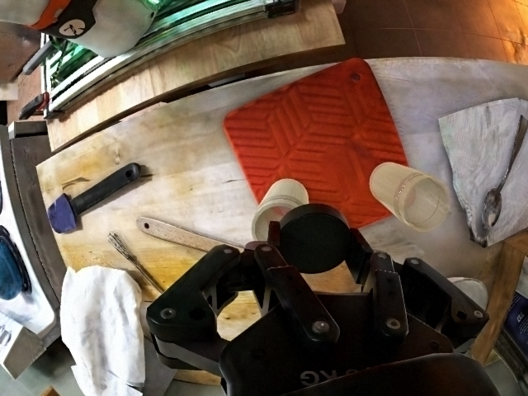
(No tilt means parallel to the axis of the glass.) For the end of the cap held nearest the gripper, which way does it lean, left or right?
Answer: right
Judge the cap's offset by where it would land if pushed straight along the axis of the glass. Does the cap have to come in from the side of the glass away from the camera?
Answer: No
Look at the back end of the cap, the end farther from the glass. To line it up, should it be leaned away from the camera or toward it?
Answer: Toward it
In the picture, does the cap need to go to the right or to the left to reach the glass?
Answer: It needs to go to the left.
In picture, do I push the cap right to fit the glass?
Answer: No
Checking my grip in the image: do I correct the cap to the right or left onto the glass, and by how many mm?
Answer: Left, 24.0 mm
